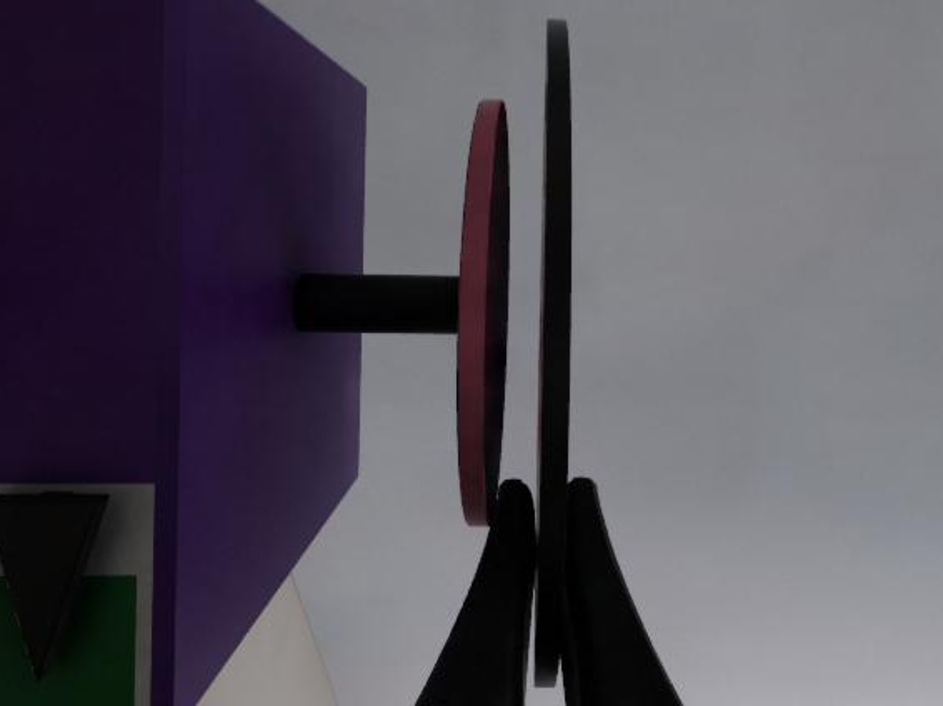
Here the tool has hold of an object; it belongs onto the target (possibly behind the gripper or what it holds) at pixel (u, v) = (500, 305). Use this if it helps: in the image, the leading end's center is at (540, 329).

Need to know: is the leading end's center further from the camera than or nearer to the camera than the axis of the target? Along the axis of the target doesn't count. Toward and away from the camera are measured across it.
further
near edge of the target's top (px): (485, 300)
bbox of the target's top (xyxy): [483, 99, 509, 524]
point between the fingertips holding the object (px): (545, 512)
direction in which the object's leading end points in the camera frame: [-1.00, -0.02, -0.06]
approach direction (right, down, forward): [-1.00, -0.02, -0.06]
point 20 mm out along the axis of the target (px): (596, 307)
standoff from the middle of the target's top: 8.6 mm
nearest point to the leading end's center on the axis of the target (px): (541, 306)
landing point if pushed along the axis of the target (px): (506, 329)
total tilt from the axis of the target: 0°
